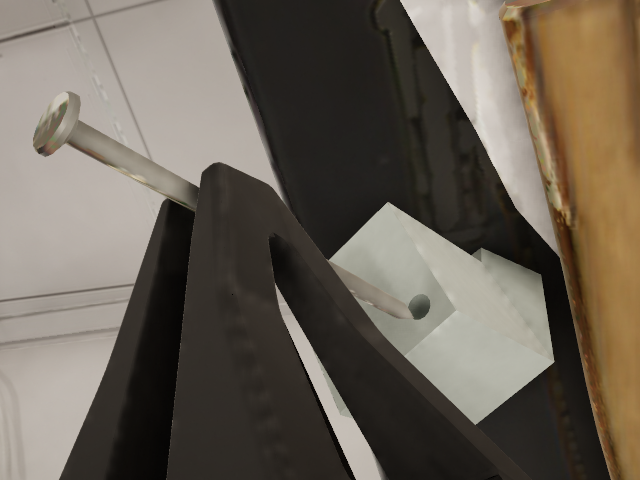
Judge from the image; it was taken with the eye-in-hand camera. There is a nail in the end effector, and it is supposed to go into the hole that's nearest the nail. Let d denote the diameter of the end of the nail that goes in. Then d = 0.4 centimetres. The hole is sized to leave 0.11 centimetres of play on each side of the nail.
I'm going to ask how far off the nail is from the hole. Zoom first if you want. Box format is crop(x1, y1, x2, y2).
crop(300, 240, 450, 390)
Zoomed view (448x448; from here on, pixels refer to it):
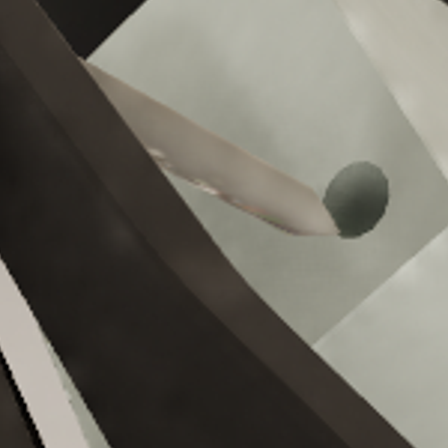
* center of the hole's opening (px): (355, 199)
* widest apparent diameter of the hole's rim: 80 px
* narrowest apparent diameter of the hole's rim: 62 px
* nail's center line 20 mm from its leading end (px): (166, 139)
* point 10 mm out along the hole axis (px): (276, 160)
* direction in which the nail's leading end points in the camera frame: [0.66, 0.39, 0.64]
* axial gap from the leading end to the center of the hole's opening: 4 mm
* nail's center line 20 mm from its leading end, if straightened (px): (163, 148)
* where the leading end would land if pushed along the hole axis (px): (364, 245)
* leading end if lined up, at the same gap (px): (326, 185)
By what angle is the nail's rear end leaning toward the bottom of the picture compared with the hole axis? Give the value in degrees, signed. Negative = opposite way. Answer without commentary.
-2
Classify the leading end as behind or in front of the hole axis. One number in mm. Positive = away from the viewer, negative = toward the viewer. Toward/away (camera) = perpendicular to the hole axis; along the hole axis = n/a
-3
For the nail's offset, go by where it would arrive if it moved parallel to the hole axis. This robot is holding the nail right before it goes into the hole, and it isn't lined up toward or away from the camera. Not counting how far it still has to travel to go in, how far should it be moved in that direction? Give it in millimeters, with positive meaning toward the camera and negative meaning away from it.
-3 mm
